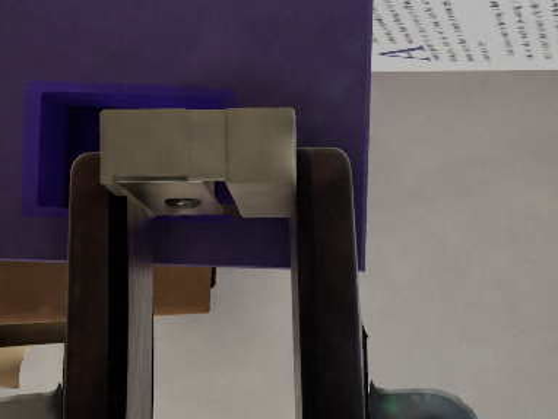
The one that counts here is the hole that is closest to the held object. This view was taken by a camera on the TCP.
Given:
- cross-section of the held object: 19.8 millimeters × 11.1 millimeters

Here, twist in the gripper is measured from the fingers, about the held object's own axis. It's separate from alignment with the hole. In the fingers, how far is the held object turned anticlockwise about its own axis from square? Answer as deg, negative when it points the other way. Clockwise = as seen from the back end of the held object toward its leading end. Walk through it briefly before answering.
Across its leading end, its midline runs from [220, 133] to [220, 218]
Square in the fingers, that would run from [219, 133] to [221, 218]
So it's rolled about 1° clockwise
So: -1
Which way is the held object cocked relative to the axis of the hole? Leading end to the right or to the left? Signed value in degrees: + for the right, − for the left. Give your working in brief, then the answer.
Leading end at [220, 175]
20 mm back along its center line: [205, 168]
If it were straight, that would be at [209, 167]
The difference has a component of 3.7 px to the left
At about 9.08 px/mm, that's 3.7 / 9.08 = 0.4 mm
Its back end leans asin(0.4 / 20) = 1° that way, so its leading end points to the right
So: 1
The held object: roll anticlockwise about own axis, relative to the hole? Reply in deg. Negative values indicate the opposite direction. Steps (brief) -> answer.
Across its leading end, its midline runs from [220, 133] to [220, 218]
Matched to the hole, that would run from [221, 133] to [219, 218]
So it's rolled about 2° anticlockwise
So: 2
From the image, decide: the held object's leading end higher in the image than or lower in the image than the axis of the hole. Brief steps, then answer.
Leading end at [220, 175], hole at [129, 152]
Gap along the axis ≈ 9.2 mm
Pushed straight in, it lands at [224, 178]
Its miss has a component of 26.3 px toward the bottom of the picture
Scale that way ≈ 7.18 px/mm
Offset = 26.3 / 7.18 = 3.7 mm
So: lower
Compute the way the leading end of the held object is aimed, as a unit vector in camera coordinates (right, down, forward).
[0.00, 0.01, 1.00]
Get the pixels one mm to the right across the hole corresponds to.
7.2
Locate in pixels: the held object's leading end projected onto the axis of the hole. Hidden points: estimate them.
[118, 147]
